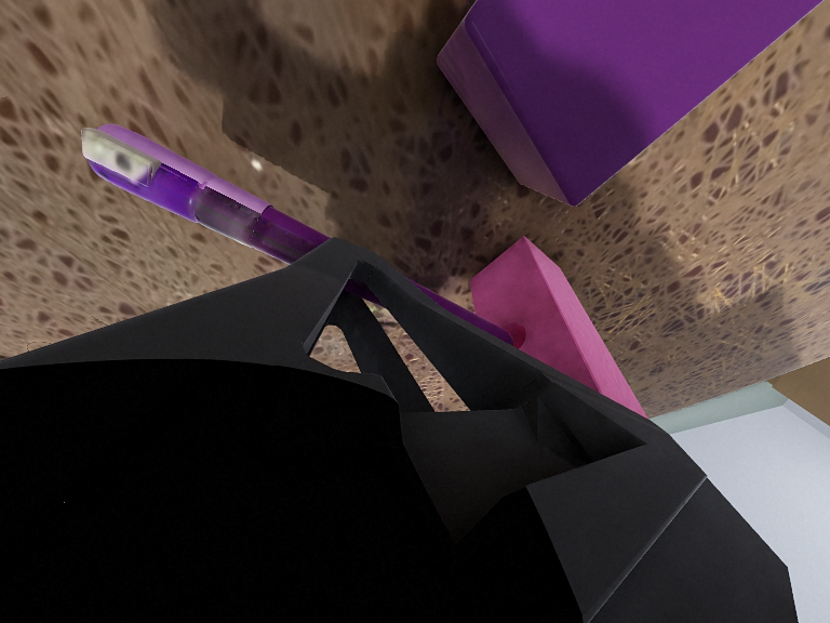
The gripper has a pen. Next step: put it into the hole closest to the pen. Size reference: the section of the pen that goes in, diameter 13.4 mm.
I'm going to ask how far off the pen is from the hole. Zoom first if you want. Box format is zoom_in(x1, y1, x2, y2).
zoom_in(460, 310, 570, 420)
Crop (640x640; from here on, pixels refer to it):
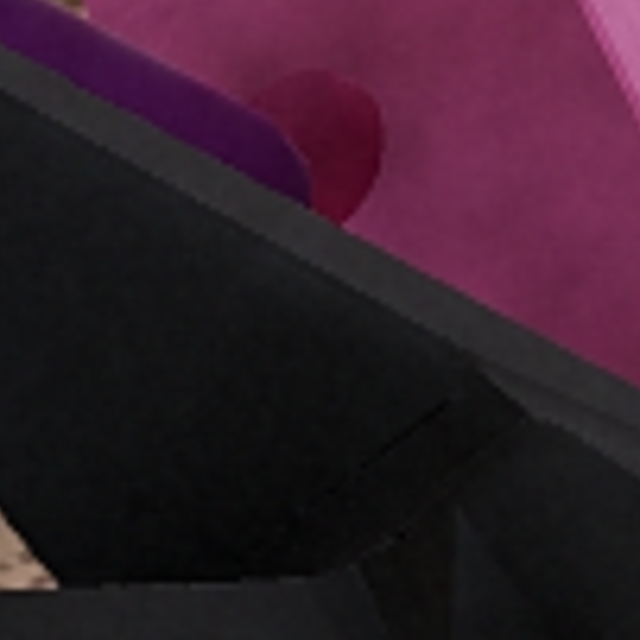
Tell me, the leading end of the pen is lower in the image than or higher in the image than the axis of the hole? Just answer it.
Lower
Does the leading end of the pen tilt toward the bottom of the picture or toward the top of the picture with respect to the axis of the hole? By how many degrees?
Up, 3°
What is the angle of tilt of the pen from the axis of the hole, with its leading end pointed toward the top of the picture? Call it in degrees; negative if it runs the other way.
+3
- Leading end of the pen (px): [252, 208]
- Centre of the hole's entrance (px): [294, 159]
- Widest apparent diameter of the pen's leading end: 160 px
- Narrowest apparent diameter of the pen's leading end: 114 px
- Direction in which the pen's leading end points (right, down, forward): [0.85, 0.40, 0.35]
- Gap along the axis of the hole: 1.6 mm
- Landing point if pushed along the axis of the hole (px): [266, 217]
